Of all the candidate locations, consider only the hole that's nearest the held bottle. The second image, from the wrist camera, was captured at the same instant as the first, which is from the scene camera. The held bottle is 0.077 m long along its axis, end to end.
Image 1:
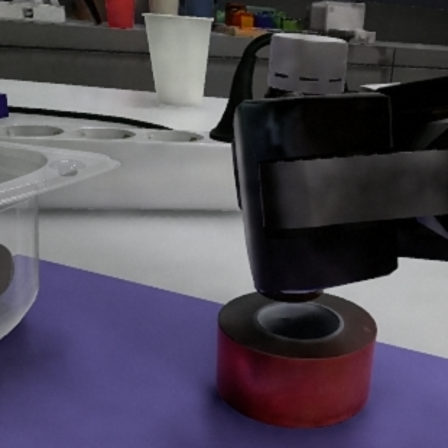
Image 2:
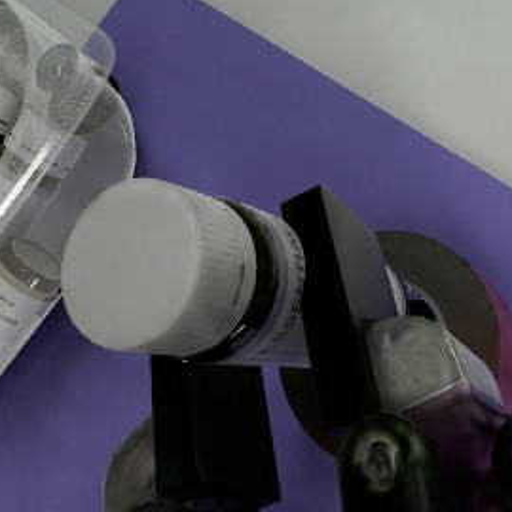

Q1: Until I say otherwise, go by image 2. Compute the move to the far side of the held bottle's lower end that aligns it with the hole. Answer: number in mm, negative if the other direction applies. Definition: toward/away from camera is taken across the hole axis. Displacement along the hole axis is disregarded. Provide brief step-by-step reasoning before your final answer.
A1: Image 2: leading end at x=359, y=311, hole at x=383, y=346
Image 1: leading end at x=288, y=288, hole at x=299, y=319
Let g be the gap along the axis, d the offset away from image 2's camera, and s the offset downward in image 2
s ≈ -5.6 mm
In image 2 it looks 6.7 mm out along the axis: 0.35 g + 0.94 d + 0.04 s = 6.7
In image 1 it looks 9.8 mm out along the axis: 0.9 g - 0.43 s = 9.8
Solving: g = 8.2 mm, d = 4.3 mm
=> -4.3
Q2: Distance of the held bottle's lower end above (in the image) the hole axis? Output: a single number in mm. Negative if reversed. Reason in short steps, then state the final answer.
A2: Leading end at x=359, y=311, hole at x=383, y=346
Gap along the axis ≈ 8.3 mm
Pushed straight in, it lands at x=372, y=315
Its miss has a component of 26.0 px toward the top of the picture
Scale that way ≈ 4.66 px/mm
Offset = 26.0 / 4.66 = 5.6 mm
=> 5.6
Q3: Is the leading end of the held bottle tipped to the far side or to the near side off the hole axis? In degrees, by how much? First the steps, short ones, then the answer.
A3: Leading end at x=359, y=311
50 mm back along its center line: x=238, y=284
If it were straight, that would be at x=239, y=269
The difference has a component of 3.5 px to the near side
At about 5.52 px/mm, that's 3.5 / 5.52 = 0.6 mm
Its back end leans asin(0.6 / 50) = 1° that way, so its leading end points to the far side
=> Far side, 1°
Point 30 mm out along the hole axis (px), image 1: x=306, y=231
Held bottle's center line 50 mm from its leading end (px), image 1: x=301, y=135
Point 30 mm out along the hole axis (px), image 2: x=327, y=331
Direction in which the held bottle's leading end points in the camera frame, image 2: [0.40, 0.27, 0.88]
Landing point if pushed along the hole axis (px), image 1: x=287, y=311
